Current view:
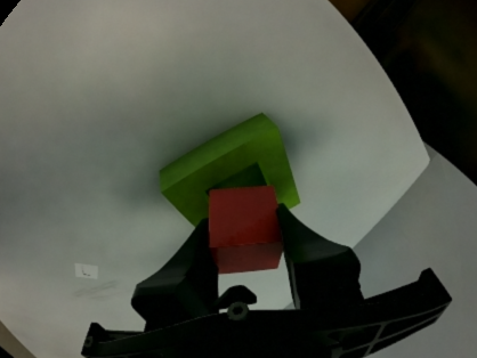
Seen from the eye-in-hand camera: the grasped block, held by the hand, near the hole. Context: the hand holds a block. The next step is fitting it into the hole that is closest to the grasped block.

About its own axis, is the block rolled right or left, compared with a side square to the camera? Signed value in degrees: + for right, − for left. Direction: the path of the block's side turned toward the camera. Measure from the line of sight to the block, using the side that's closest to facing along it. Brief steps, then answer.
Across its leading end, its midline runs from x=212, y=209 to x=270, y=204
Square to the camera, that would run from x=213, y=209 to x=270, y=203
So it's rolled about 2° right
So: 2
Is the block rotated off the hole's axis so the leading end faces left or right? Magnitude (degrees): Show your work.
Leading end at x=242, y=206
30 mm back along its center line: x=246, y=245
If it were straight, that would be at x=258, y=239
The difference has a component of 13.4 px left
At about 1.64 px/mm, that's 13.4 / 1.64 = 8.2 mm
Its back end leans asin(8.2 / 30) = 16° that way, so its leading end points right
So: Right, 16°
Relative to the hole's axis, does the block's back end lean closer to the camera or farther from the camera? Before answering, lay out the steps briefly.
Leading end at x=242, y=206
30 mm back along its center line: x=246, y=245
If it were straight, that would be at x=258, y=239
The difference has a component of 1.3 px farther from the camera
At about 0.9 px/mm, that's 1.3 / 0.9 = 1.4 mm
Its back end leans asin(1.4 / 30) = 3° that way, so its leading end points closer to the camera
So: Farther
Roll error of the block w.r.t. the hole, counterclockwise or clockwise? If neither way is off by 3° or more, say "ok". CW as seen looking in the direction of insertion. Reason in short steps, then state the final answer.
Across its leading end, its midline runs from x=212, y=209 to x=270, y=204
Matched to the hole, that would run from x=215, y=214 to x=269, y=198
So it's rolled about 20° clockwise
So: Clockwise
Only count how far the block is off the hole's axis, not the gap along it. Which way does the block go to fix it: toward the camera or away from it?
Away from the camera, 1.8 mm.
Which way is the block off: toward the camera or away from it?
Toward the camera, 1.8 mm.
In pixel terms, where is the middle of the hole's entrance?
x=242, y=197
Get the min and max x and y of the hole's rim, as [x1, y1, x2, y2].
[199, 160, 277, 228]
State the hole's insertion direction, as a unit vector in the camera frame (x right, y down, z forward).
[-0.40, -0.69, 0.61]
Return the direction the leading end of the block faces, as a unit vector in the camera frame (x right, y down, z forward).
[-0.15, -0.81, 0.57]
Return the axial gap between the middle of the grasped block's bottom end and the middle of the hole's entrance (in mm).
9.7 mm
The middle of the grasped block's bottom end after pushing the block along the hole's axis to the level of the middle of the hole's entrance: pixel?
x=237, y=197
